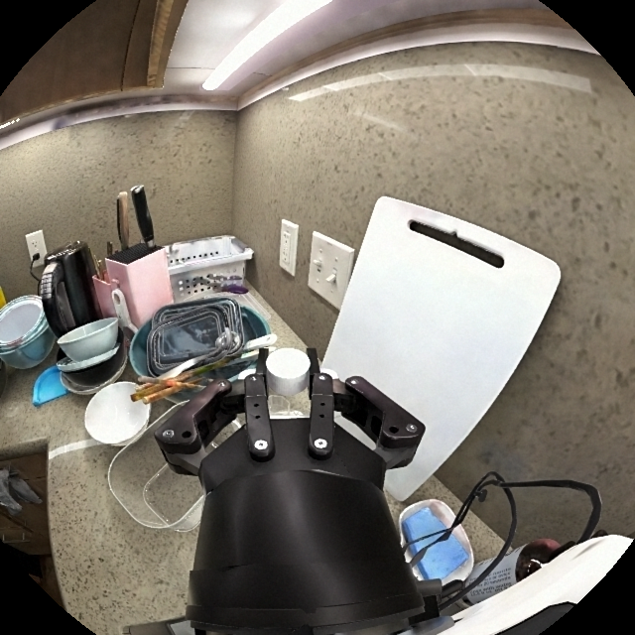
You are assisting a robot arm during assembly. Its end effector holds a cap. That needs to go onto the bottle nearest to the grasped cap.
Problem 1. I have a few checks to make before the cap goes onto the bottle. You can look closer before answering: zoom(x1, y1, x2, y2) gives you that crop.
zoom(220, 330, 330, 440)
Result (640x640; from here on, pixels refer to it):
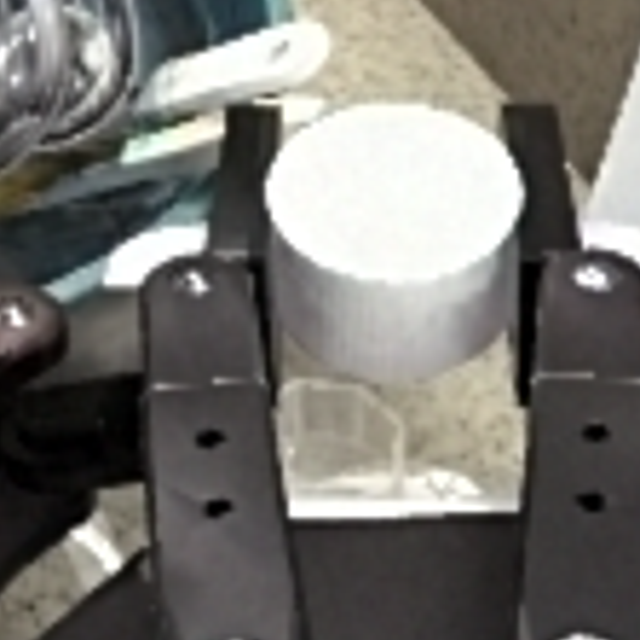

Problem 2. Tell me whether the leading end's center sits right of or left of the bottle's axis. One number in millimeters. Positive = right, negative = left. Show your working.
Leading end at (394, 285), bottle at (320, 443)
Gap along the axis ≈ 34.6 mm
Pushed straight on, it lands at (387, 458)
Its miss has a component of 66.6 px right
Scale that way ≈ 7.21 px/mm
Offset = 66.6 / 7.21 = 9.2 mm
So: 9.2

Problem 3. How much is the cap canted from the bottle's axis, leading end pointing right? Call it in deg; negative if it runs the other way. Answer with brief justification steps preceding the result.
Leading end at (394, 285)
10 mm back along its center line: (394, 228)
If it were straight, that would be at (396, 226)
The difference has a component of 2.7 px left
At about 8.42 px/mm, that's 2.7 / 8.42 = 0.3 mm
Its top leans asin(0.3 / 10) = 2° that way, so its leading end points right
So: 2
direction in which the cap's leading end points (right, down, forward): [-0.07, 0.83, 0.56]
